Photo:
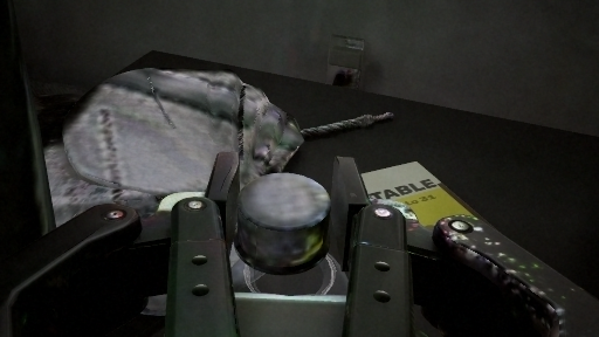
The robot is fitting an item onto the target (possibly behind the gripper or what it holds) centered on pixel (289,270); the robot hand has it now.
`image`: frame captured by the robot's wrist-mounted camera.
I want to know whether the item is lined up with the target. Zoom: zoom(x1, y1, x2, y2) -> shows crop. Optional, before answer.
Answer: zoom(150, 127, 360, 337)
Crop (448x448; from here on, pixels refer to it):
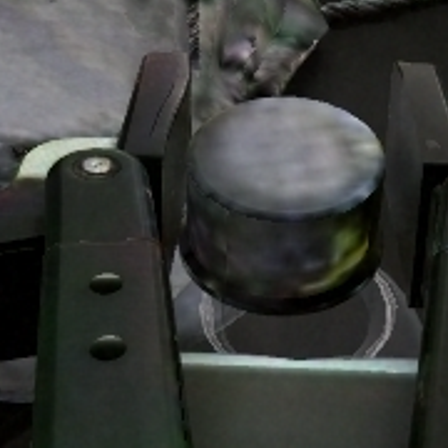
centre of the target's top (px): x=296, y=306
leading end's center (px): x=281, y=242
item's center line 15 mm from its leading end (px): x=284, y=167
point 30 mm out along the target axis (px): x=306, y=168
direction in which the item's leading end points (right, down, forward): [-0.06, 0.82, 0.56]
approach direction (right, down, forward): [-0.06, 0.83, 0.56]
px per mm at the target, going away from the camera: 4.2
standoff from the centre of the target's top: 20 mm
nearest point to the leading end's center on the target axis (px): x=303, y=217
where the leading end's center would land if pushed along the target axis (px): x=276, y=331
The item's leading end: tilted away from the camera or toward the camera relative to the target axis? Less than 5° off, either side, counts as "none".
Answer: none
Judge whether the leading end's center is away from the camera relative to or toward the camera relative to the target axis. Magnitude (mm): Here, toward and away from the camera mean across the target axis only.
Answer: toward, 6 mm
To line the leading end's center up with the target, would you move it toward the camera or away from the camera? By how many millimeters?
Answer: away, 6 mm
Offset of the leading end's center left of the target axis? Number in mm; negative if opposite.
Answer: 3
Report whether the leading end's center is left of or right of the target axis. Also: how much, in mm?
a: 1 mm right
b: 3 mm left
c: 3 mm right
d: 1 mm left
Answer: b
